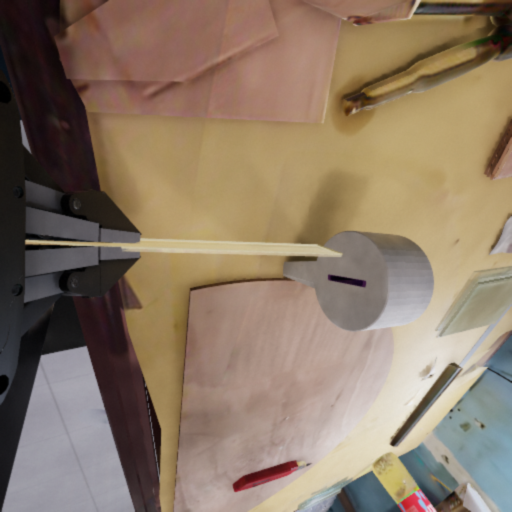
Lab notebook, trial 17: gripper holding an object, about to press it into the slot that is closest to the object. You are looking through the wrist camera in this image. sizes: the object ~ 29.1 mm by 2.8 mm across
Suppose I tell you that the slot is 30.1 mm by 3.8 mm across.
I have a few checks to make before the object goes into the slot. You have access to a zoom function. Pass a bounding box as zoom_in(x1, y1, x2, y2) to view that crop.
zoom_in(150, 110, 400, 360)
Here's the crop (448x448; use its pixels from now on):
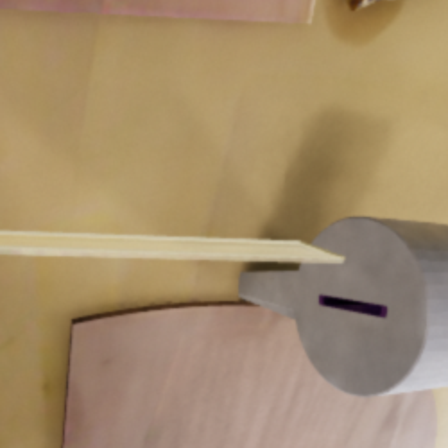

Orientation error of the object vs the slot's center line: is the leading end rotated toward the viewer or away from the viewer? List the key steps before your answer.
If it were straight, the object would be seen about 48° from end-on
It's seen about 59° from end-on
Its rear end leans 59 - 48 = 11° away from the viewer, so its leading end points toward the viewer
Answer: Toward

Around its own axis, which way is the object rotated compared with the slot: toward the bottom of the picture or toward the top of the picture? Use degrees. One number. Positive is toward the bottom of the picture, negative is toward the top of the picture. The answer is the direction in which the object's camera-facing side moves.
10
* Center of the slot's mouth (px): [350, 305]
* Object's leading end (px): [324, 251]
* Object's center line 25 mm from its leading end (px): [262, 249]
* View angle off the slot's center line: 45°
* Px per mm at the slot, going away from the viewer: 1.9
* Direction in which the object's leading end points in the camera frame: [0.96, 0.02, 0.28]
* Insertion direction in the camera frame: [0.89, 0.03, 0.46]
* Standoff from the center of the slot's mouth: 13.3 mm
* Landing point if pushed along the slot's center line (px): [350, 252]
